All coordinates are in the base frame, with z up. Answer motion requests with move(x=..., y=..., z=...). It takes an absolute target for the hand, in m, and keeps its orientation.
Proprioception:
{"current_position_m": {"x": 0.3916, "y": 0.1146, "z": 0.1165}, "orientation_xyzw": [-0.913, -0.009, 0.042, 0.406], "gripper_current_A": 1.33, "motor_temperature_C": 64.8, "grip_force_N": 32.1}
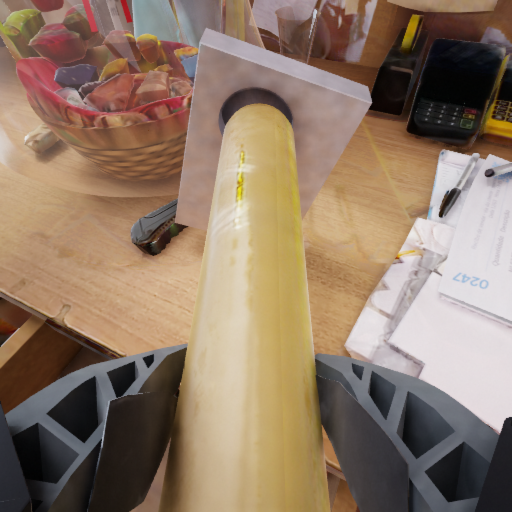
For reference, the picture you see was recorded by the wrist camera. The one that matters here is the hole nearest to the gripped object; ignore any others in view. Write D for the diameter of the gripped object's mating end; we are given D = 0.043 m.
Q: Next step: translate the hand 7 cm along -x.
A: move(x=0.3216, y=0.1146, z=0.1165)

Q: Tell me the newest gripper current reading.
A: 1.33 A
